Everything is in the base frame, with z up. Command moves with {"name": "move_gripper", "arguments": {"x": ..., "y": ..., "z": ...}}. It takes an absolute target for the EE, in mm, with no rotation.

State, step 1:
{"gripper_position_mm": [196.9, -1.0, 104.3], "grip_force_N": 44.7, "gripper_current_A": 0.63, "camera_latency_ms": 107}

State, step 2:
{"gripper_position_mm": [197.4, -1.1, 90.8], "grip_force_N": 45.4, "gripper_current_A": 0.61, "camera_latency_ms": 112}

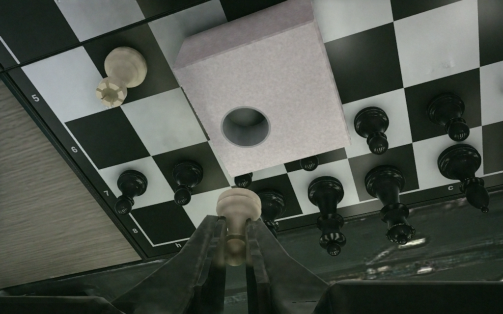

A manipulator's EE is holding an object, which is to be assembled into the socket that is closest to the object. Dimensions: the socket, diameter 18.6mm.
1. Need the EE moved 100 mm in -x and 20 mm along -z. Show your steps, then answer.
Now at [197.4, -1.1, 90.8]
Move by [-100.0, 0.0, -20.0]
x: 197.4 - 100.0 = 97.4
y: -1.1 + 0.0 = -1.1
z: 90.8 - 20.0 = 70.8
So: {"name": "move_gripper", "arguments": {"x": 97.4, "y": -1.1, "z": 70.8}}
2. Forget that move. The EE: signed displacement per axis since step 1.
[0.5, -0.1, -13.5]
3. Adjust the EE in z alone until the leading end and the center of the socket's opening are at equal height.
{"name": "move_gripper", "arguments": {"x": 197.4, "y": -1.1, "z": 58.9}}
